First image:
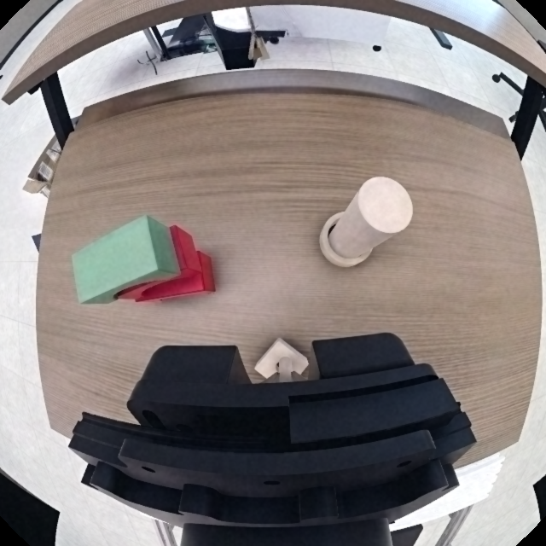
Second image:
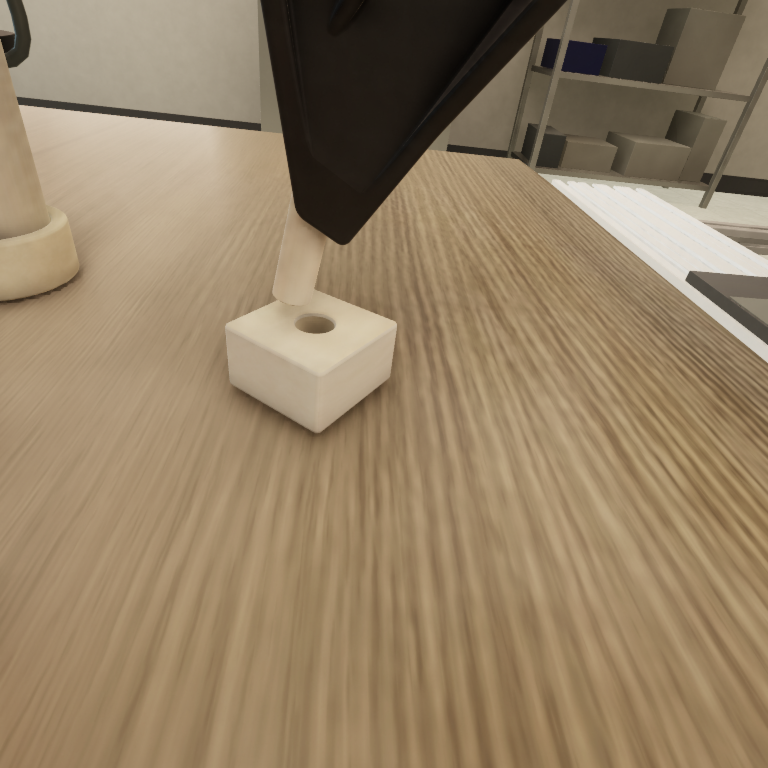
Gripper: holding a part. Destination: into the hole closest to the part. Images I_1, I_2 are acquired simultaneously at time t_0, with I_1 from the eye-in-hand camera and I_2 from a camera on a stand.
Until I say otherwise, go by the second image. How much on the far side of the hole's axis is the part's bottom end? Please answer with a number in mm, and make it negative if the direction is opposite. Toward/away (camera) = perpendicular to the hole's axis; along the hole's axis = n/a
2.4

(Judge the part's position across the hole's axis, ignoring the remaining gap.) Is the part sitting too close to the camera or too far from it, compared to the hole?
Too far

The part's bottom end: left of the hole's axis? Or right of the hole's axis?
left

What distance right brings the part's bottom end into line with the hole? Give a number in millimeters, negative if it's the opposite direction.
5.5

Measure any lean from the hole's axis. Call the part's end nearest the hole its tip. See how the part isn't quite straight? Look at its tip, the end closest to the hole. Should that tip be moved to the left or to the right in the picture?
Right
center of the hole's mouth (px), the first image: (282, 367)
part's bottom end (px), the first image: (285, 361)
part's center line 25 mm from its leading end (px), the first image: (285, 378)
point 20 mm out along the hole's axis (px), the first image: (281, 375)
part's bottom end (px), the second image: (291, 297)
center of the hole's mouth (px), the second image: (315, 322)
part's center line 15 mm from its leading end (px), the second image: (305, 235)
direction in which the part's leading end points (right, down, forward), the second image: [-0.29, 0.80, 0.53]
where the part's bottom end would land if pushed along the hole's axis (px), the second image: (291, 316)
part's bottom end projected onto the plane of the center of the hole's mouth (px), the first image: (285, 360)

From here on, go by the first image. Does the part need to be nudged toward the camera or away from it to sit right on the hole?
Away from it

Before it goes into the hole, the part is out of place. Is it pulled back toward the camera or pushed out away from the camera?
Pulled back
